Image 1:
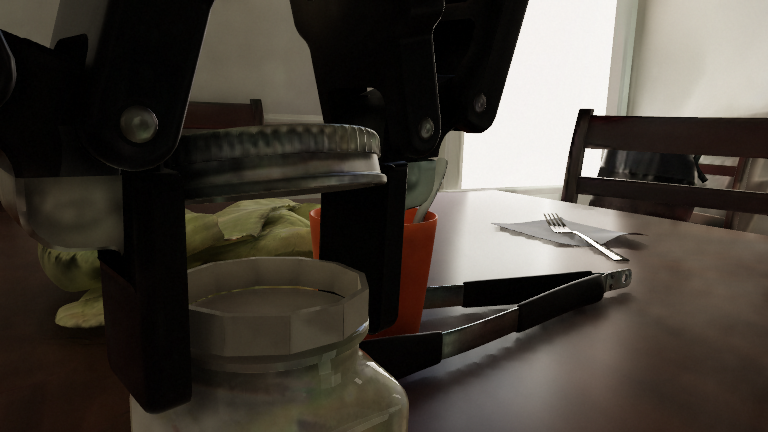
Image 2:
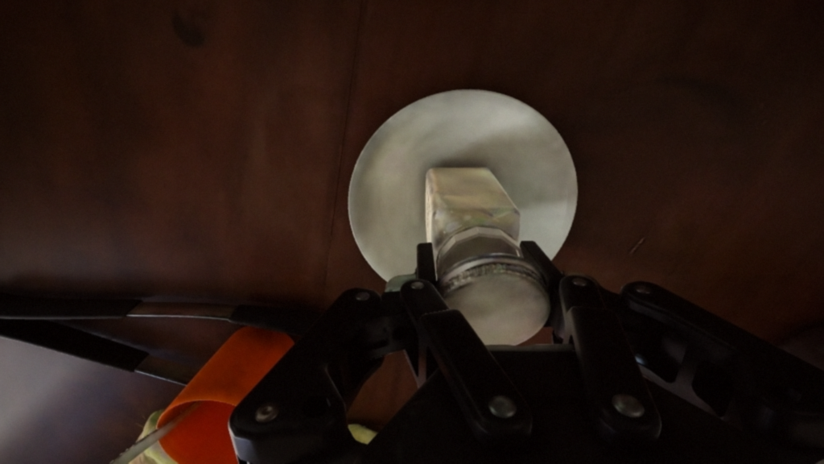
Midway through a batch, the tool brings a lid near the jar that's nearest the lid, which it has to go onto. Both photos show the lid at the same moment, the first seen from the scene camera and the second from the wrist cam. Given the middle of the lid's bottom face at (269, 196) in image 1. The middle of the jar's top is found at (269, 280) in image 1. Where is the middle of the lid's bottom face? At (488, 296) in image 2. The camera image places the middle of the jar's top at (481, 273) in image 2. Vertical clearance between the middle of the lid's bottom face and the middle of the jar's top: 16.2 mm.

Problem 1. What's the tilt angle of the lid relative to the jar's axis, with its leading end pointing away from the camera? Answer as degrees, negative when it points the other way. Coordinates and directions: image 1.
-9

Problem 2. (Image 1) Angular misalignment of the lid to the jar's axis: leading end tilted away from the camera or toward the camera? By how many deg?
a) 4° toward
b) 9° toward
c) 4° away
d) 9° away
b

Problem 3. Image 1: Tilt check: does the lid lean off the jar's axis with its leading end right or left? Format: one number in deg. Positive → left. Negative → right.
-5

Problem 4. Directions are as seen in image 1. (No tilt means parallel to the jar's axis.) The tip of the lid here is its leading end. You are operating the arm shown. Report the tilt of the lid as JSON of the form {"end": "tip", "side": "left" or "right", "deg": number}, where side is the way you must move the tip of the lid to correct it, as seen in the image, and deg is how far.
{"end": "tip", "side": "left", "deg": 5}
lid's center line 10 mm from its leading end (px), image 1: (263, 143)
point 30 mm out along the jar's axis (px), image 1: (268, 121)
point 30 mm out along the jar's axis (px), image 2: (496, 318)
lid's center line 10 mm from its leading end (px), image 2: (492, 316)
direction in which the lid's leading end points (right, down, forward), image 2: [0.00, -0.58, 0.82]
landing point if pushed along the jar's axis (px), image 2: (481, 274)
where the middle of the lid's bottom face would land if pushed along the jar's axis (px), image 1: (269, 280)
